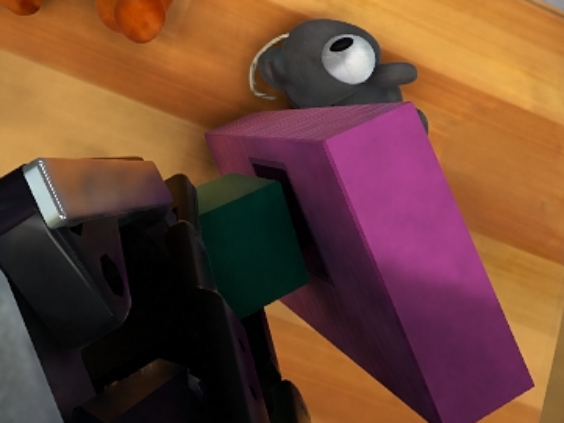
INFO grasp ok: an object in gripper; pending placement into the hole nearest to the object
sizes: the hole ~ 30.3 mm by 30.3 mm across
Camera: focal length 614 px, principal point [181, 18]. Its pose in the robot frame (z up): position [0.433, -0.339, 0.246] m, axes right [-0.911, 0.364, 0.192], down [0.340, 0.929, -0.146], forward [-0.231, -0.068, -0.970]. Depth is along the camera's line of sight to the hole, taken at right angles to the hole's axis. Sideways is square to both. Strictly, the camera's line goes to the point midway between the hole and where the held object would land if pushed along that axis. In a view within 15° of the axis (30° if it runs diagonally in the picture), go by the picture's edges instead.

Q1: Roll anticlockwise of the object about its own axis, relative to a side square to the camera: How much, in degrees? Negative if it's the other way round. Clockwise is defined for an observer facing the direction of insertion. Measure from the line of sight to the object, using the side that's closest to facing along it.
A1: -20
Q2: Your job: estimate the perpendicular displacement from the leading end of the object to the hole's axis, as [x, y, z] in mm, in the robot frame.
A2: [0.0, -1.2, 5.1]
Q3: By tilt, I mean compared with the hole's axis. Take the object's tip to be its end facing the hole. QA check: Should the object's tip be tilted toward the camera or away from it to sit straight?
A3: The tip should be tilted 12° toward the camera.
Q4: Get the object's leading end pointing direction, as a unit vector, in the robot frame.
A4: [-0.98, 0.06, -0.20]
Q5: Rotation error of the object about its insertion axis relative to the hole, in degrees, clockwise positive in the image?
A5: +5
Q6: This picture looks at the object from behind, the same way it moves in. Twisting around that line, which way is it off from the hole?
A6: Clockwise.
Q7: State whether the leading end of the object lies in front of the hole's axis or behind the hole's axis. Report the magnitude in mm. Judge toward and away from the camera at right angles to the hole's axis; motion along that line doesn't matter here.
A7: 5.2 mm behind
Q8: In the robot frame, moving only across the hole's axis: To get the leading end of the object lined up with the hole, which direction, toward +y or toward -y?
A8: -y
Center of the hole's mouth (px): [287, 215]
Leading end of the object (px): [268, 223]
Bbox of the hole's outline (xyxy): [251, 163, 329, 278]
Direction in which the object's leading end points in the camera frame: [0.88, -0.25, 0.41]
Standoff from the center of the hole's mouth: 4.7 mm
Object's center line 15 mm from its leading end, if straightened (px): [223, 244]
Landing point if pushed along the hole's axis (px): [282, 216]
